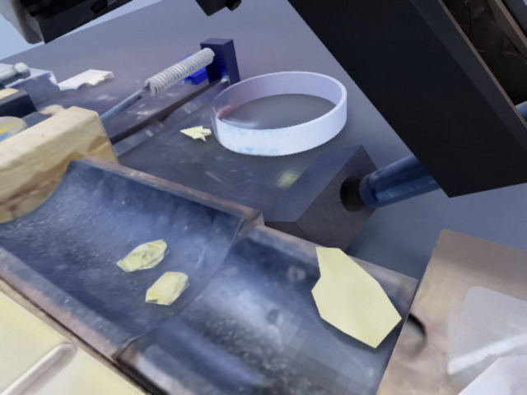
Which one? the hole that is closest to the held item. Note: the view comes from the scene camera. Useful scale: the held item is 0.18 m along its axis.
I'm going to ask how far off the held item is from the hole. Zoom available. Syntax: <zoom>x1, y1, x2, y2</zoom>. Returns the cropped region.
<zoom>290, 120, 450, 280</zoom>
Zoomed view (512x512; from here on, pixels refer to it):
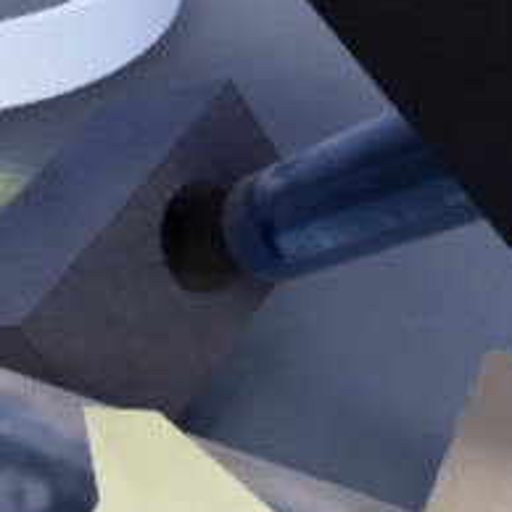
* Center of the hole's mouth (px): (204, 238)
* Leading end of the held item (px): (269, 228)
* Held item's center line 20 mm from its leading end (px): (377, 187)
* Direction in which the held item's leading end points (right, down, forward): [-0.32, 0.21, 0.92]
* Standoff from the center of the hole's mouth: 4.3 mm
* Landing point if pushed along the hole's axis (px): (244, 230)
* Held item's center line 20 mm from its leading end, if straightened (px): (406, 217)
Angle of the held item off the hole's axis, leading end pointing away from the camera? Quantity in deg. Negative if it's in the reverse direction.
+11
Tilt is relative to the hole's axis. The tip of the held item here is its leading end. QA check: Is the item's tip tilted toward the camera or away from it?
The tip is tilted 11° away from the camera.
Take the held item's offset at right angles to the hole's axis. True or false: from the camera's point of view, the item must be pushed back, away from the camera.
False
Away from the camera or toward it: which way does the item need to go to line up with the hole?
toward
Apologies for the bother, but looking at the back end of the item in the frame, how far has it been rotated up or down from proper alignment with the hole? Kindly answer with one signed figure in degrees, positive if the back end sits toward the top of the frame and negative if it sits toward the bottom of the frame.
+10°
